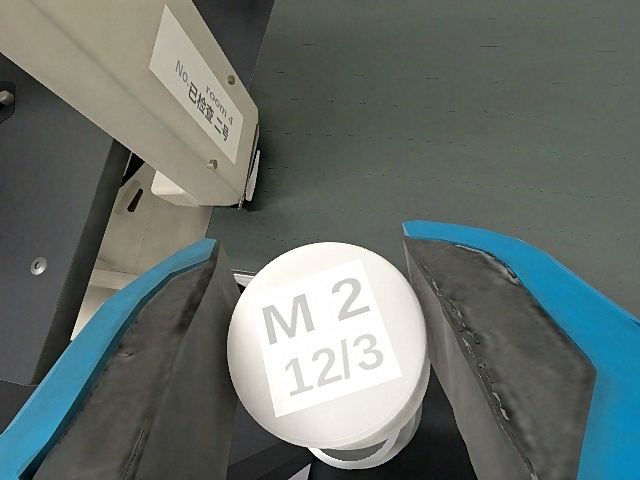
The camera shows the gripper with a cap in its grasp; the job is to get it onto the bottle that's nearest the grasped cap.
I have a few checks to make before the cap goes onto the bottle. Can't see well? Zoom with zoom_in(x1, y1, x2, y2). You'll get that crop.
zoom_in(140, 140, 480, 480)
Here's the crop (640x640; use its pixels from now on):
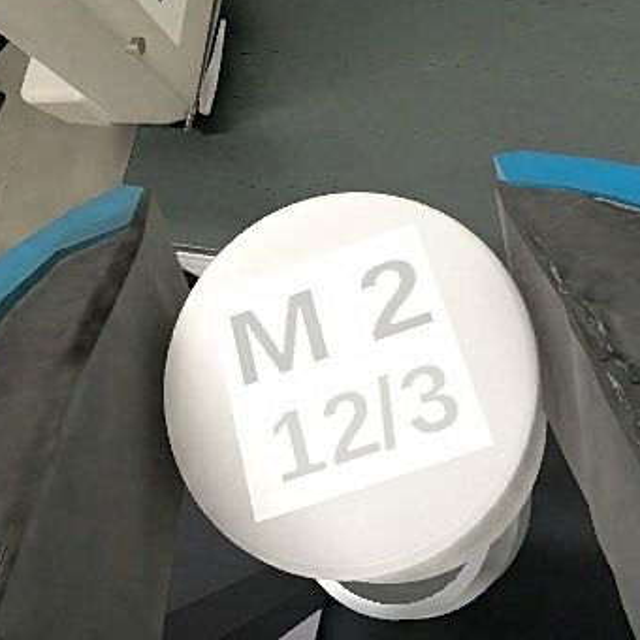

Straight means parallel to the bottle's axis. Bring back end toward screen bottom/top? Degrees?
Toward screen bottom, 7°

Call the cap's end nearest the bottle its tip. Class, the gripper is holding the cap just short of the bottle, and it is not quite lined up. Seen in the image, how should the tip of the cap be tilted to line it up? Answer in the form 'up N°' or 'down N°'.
up 7°

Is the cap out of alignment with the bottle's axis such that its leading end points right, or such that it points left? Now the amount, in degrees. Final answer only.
Right, 2°

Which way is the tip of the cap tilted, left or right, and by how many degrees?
Right, 2 degrees

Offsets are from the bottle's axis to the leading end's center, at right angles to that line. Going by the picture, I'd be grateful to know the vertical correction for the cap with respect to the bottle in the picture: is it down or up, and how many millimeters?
Down, 14.5 mm
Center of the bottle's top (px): (389, 504)
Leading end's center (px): (385, 407)
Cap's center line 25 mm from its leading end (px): (344, 368)
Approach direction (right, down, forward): [0.19, 0.31, 0.93]
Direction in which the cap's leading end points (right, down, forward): [0.22, 0.42, 0.88]
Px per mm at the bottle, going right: 5.8

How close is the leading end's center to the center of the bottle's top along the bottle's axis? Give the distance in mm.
Can't tell exactly from nearly end-on: roughly 25 to 41 mm. A side view would settle it.
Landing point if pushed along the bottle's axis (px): (412, 416)
